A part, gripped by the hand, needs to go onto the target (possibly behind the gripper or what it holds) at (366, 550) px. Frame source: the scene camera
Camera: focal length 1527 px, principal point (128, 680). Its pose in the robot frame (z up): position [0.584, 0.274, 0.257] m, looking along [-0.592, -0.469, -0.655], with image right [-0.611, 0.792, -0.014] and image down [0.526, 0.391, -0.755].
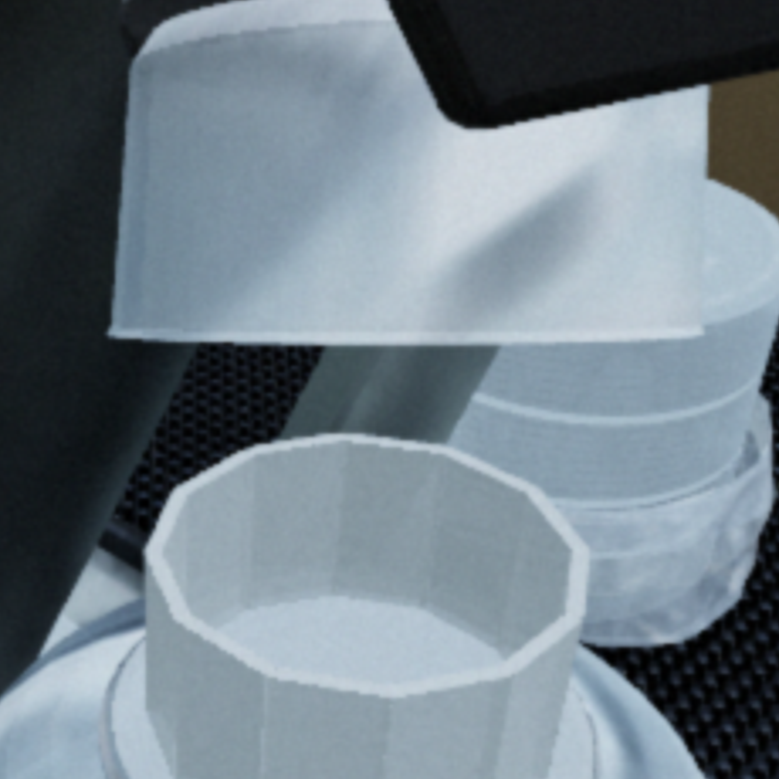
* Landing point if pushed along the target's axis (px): (370, 552)

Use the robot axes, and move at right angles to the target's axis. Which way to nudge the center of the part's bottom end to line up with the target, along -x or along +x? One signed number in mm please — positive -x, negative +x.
0.1

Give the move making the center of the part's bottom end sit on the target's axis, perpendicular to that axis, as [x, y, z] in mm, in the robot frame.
[-0.1, -0.5, 0.0]
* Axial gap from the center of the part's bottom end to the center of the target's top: 20.0 mm
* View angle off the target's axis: 54 degrees
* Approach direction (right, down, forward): [0.01, 0.76, 0.66]
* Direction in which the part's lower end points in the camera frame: [0.01, 0.97, 0.25]

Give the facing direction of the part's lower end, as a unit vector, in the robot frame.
[0.35, 0.27, -0.90]

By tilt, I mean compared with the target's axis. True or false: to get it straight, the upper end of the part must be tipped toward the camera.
True

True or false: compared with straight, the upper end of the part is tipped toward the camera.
False
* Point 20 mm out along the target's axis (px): (390, 330)
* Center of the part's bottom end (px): (395, 332)
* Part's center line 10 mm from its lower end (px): (400, 189)

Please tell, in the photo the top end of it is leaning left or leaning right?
left

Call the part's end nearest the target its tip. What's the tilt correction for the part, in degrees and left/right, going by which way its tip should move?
4° left
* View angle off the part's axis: 88 degrees
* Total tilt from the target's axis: 26 degrees
